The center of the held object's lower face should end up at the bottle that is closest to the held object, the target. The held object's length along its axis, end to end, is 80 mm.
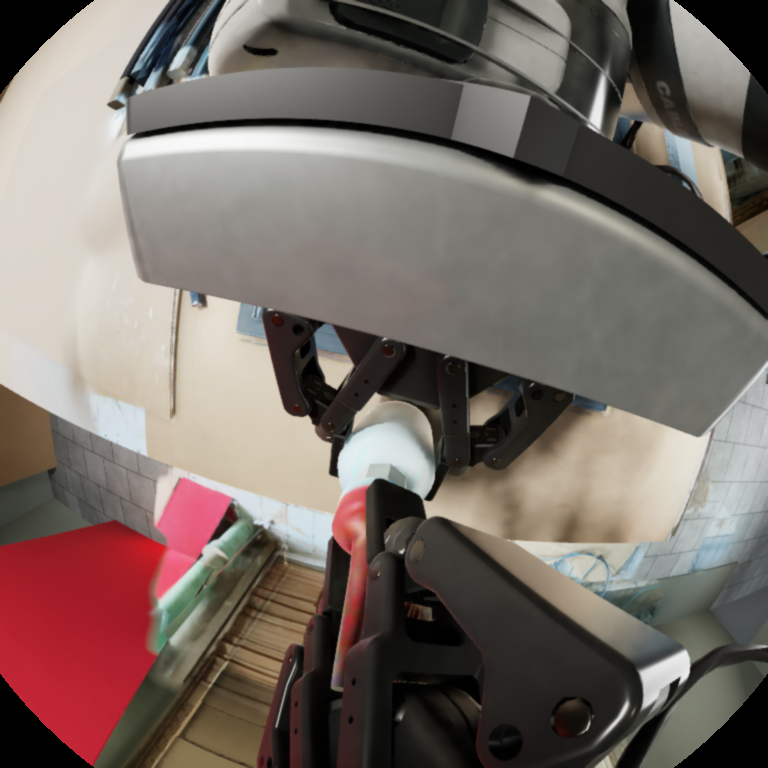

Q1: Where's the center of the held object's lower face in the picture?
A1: (375, 506)
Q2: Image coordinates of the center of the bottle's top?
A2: (378, 501)
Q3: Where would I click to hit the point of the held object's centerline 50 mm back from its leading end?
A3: (357, 603)
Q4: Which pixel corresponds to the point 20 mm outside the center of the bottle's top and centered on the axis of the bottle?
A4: (372, 525)
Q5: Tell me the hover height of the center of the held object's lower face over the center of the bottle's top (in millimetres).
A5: 8.8 mm
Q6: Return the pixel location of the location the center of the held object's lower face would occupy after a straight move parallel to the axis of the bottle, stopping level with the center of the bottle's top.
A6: (377, 497)
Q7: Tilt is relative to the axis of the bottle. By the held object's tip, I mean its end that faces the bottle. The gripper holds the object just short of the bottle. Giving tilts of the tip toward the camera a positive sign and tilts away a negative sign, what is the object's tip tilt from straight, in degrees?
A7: +8°
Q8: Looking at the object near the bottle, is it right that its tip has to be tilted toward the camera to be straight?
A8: No
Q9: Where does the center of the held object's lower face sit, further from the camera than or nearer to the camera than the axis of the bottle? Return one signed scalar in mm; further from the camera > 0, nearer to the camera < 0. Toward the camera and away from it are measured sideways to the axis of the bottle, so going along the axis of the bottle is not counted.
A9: -2.0
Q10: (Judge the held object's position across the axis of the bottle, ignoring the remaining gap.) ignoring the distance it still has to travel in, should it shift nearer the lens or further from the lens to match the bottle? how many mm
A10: further from the lens, 2.0 mm
